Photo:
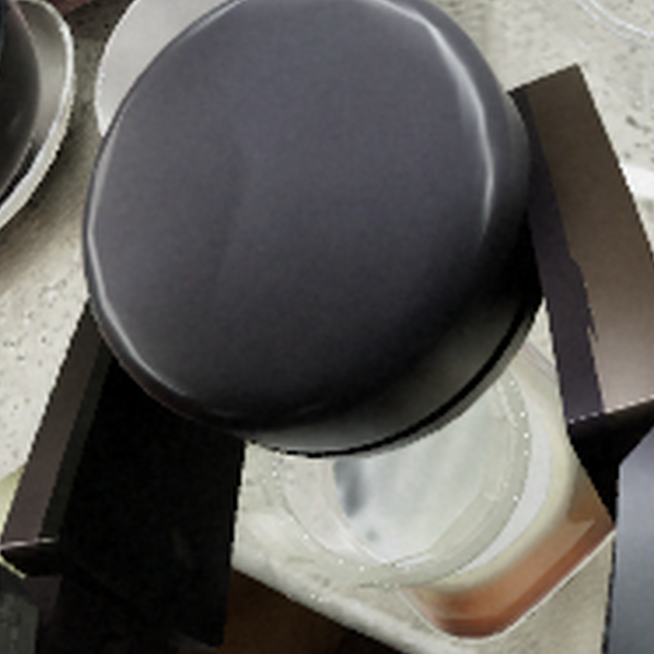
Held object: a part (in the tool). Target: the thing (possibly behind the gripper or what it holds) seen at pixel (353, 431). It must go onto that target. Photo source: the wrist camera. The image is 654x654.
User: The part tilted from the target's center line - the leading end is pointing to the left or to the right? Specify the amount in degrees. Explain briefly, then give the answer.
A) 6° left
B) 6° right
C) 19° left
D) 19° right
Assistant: Leading end at [340, 237]
10 mm back along its center line: [289, 197]
If it were straight, that would be at [300, 195]
The difference has a component of 11.7 px to the left
At about 11.56 px/mm, that's 11.7 / 11.56 = 1.0 mm
Its tail end leans asin(1.0 / 10) = 6° that way, so its leading end points to the right
Answer: B

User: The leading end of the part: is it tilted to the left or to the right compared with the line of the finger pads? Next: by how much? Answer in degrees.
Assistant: 1° left

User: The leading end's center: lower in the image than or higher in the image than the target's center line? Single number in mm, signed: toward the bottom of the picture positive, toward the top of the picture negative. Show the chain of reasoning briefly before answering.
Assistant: Leading end at [340, 237], target at [353, 431]
Gap along the axis ≈ 22.1 mm
Pushed straight on, it lands at [399, 302]
Its miss has a component of 124.8 px toward the top of the picture
Scale that way ≈ 8.4 px/mm
Offset = 124.8 / 8.4 = 14.9 mm
Answer: -14.9
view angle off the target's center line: 19°
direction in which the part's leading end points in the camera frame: [0.42, 0.35, 0.83]
